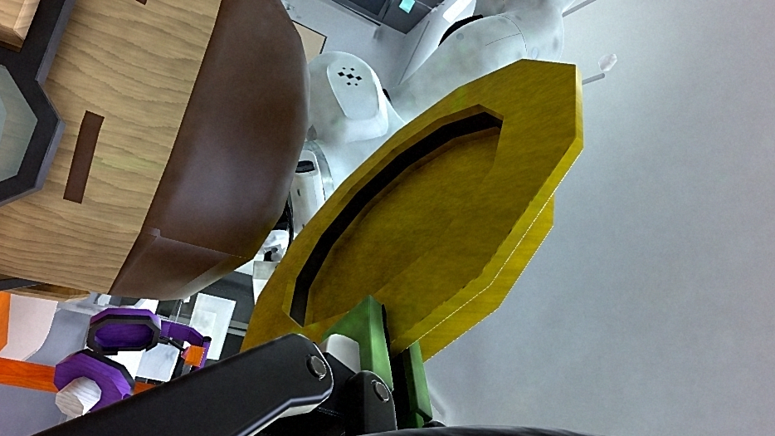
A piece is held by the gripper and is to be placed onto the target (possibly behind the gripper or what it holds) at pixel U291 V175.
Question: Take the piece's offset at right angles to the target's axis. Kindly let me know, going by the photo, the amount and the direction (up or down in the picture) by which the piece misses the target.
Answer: Down, 0.7 mm
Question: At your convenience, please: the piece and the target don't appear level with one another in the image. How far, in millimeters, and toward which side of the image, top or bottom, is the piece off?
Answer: Toward the bottom, 0.7 mm
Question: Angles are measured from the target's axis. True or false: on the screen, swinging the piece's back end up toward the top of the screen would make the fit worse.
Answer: False
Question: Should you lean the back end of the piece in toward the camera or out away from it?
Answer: toward
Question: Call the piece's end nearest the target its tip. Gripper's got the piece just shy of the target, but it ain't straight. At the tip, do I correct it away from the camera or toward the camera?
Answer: Away
